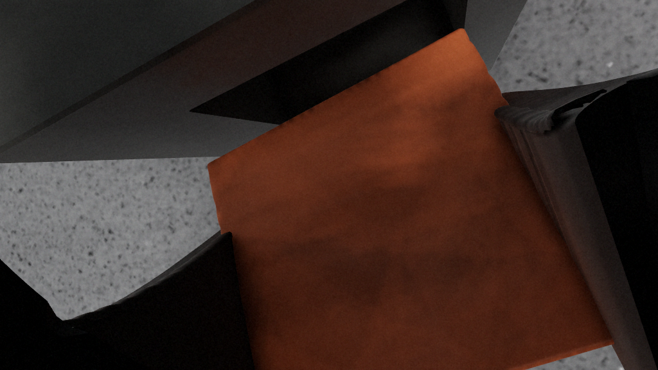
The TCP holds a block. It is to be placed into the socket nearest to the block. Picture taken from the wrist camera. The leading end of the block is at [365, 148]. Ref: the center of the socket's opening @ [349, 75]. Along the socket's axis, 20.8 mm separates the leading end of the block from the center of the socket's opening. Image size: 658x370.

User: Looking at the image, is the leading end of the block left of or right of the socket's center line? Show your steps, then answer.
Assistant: Leading end at [365, 148], socket at [349, 75]
Gap along the axis ≈ 20.8 mm
Pushed straight in, it lands at [338, 78]
Its miss has a component of 11.1 px left
Scale that way ≈ 3.63 px/mm
Offset = 11.1 / 3.63 = 3.1 mm
Answer: Left
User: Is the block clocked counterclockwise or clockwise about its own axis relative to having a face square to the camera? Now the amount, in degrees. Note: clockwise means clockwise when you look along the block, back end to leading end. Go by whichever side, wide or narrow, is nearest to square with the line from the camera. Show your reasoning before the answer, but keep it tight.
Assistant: Across its leading end, its midline runs from [271, 194] to [474, 95]
Square to the camera, that would run from [263, 189] to [474, 104]
So it's rolled about 10° counterclockwise
Answer: 10° counterclockwise
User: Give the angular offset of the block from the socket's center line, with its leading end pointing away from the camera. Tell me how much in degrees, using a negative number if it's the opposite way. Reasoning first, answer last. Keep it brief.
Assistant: If it were straight, the block would be seen about 86° from end-on
It's seen about 64° from end-on
Its back end leans 86 - 64 = 22° closer to the camera, so its leading end points farther from the camera
Answer: 22
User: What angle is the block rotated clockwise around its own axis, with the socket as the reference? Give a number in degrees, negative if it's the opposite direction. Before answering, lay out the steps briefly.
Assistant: Across its leading end, its midline runs from [271, 194] to [474, 95]
Matched to the socket, that would run from [272, 194] to [474, 94]
So it's rolled about 1° clockwise
Answer: 1
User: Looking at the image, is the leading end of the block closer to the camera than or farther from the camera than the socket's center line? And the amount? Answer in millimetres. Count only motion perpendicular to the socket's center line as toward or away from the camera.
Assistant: 0.6 mm closer
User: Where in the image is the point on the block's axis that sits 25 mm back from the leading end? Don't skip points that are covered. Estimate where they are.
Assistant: [397, 231]
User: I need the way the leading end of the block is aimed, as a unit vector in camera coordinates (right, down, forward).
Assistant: [-0.29, -0.87, 0.38]
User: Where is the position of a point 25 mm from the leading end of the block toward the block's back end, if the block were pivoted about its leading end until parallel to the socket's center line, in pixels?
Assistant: [397, 233]
